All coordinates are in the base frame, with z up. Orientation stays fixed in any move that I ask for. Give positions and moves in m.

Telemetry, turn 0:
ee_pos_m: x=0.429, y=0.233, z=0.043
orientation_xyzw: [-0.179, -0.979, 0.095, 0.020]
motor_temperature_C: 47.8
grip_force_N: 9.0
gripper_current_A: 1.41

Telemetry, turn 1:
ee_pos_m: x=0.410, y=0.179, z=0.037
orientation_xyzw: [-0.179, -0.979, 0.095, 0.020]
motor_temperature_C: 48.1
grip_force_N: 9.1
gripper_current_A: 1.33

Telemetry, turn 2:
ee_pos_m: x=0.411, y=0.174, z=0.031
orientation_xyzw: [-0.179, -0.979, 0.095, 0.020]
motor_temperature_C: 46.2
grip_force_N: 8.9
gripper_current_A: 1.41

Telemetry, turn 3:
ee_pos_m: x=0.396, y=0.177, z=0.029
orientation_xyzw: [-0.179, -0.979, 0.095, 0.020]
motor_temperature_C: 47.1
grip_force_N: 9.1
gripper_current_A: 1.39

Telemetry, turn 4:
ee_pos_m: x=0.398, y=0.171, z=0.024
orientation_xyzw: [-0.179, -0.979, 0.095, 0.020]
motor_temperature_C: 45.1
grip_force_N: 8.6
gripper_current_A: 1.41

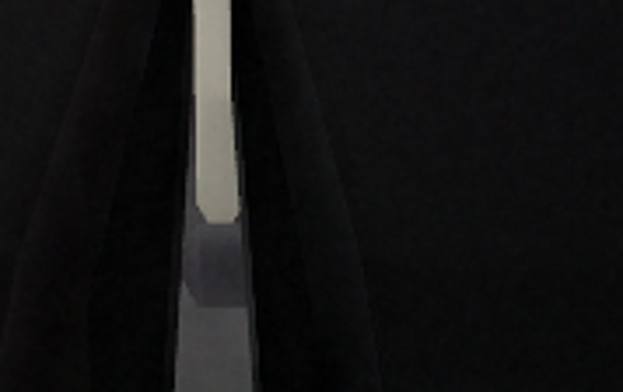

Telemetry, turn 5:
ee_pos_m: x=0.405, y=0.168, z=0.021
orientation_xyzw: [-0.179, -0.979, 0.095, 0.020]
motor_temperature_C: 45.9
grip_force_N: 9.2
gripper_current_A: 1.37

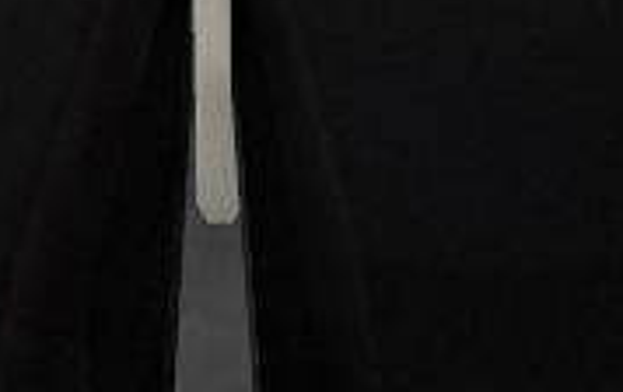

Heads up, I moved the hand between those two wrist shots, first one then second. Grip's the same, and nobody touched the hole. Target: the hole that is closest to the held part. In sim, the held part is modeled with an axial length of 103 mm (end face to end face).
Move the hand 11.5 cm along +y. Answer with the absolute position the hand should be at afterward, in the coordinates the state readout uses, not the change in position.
x=0.405, y=0.283, z=0.021
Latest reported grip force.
9.2 N
